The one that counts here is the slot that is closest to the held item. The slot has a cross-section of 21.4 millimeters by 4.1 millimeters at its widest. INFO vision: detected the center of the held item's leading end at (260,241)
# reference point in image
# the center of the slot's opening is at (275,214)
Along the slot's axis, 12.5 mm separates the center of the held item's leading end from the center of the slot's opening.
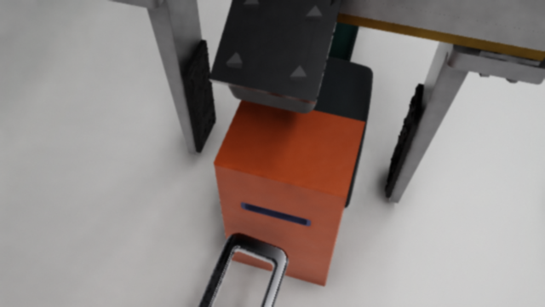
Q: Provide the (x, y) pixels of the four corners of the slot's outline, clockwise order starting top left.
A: (244,203), (307,219), (306,225), (245,209)
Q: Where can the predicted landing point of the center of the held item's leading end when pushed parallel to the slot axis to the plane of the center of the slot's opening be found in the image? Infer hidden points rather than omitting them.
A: (272,208)
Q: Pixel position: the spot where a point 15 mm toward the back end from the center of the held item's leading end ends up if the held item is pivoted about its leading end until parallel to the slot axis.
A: (245,286)
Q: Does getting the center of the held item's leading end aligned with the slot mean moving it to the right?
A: yes
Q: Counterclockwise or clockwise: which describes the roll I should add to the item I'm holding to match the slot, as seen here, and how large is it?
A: Counterclockwise, 9°.
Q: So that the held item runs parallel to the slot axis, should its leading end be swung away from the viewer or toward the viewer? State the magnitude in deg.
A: 4° toward
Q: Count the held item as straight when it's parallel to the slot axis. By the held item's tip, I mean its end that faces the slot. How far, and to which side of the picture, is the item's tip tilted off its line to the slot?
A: 2° to the right
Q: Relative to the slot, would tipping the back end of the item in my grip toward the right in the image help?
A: Yes
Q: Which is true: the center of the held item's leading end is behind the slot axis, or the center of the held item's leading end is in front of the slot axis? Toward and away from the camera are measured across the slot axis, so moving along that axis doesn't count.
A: in front
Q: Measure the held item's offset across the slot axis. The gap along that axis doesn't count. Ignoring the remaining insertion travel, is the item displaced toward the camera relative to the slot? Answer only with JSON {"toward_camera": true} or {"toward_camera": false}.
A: {"toward_camera": true}
